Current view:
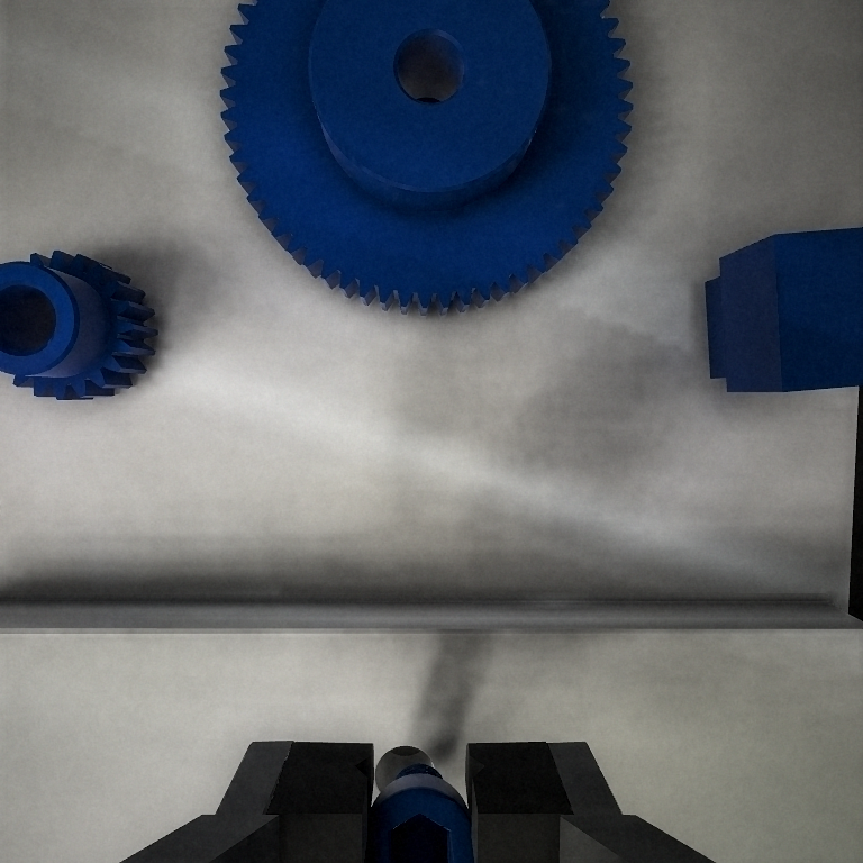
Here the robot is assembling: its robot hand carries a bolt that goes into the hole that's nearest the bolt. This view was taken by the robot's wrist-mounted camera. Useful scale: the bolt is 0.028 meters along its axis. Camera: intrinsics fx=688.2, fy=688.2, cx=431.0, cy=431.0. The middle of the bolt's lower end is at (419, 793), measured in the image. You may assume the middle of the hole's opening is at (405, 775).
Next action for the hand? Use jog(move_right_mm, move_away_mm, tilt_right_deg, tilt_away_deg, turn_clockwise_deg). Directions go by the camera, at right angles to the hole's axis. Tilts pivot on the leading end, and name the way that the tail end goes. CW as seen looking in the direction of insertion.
jog(-2.1, -0.1, 1, 19, 0)
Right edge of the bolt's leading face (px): (446, 792)
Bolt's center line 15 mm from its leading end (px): (419, 819)
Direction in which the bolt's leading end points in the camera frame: [-0.02, 0.28, 0.96]
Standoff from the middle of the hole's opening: 4.6 mm
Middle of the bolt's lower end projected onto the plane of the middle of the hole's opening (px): (418, 775)
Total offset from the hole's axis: 2.1 mm
